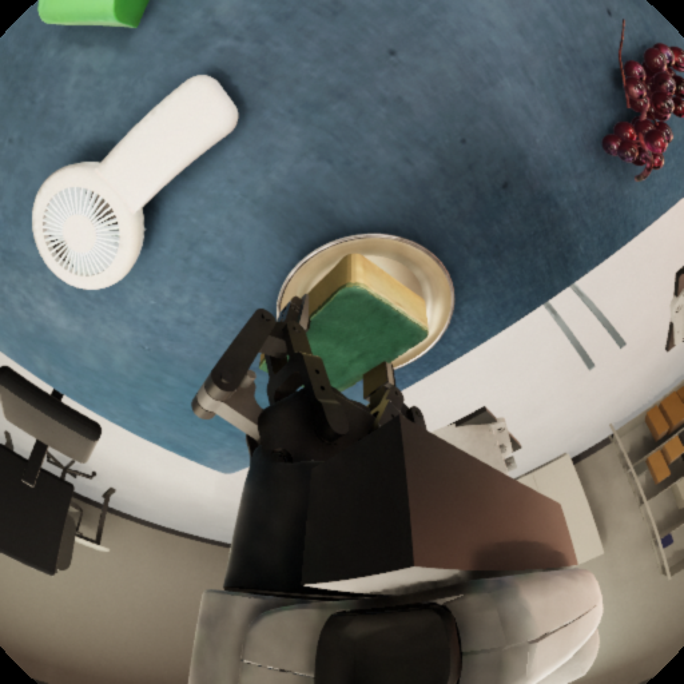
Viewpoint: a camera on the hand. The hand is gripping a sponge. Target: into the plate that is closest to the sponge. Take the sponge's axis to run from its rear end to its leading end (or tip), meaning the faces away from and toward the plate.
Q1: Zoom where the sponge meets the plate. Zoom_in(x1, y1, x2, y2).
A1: zoom_in(100, 30, 510, 440)
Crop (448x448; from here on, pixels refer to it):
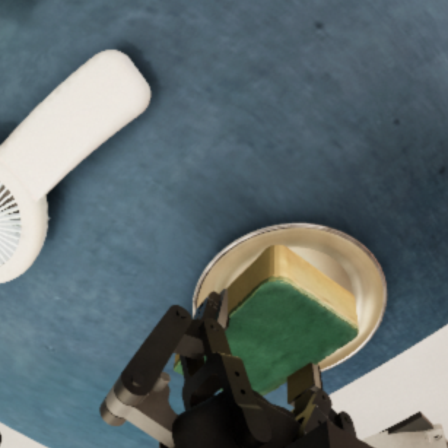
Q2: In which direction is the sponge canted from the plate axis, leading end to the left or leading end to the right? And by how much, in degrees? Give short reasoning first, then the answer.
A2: Leading end at [262, 318]
20 mm back along its center line: [261, 342]
If it were straight, that would be at [264, 339]
The difference has a component of 3.5 px to the left
At about 1.63 px/mm, that's 3.5 / 1.63 = 2.1 mm
Its rear end leans asin(2.1 / 20) = 6° that way, so its leading end points to the right
Answer: 6° right
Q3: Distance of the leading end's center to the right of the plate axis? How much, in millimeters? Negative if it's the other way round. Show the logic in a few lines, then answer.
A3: Leading end at [262, 318], plate at [292, 315]
Gap along the axis ≈ 12.7 mm
Pushed straight in, it lands at [260, 306]
Its miss has a component of 30.2 px to the left
Scale that way ≈ 1.45 px/mm
Offset = 30.2 / 1.45 = 20.8 mm
Answer: -20.8
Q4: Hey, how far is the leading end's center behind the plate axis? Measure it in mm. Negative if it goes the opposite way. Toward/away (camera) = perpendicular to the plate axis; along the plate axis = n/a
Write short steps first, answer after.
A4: Leading end at [262, 318], plate at [292, 315]
Gap along the axis ≈ 12.7 mm
Pushed straight in, it lands at [260, 306]
Its miss has a component of 13.0 px toward the viewer
Scale that way ≈ 1.12 px/mm
Offset = 13.0 / 1.12 = 11.6 mm
Answer: -11.6
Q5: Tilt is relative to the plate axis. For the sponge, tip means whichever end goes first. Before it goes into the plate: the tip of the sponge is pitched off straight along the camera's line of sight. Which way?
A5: Toward the lens
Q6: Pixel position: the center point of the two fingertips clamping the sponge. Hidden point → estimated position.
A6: [262, 331]
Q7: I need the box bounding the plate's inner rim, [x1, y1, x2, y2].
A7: [196, 228, 383, 376]
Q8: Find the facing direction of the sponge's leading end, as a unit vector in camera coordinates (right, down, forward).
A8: [0.02, -0.79, 0.62]
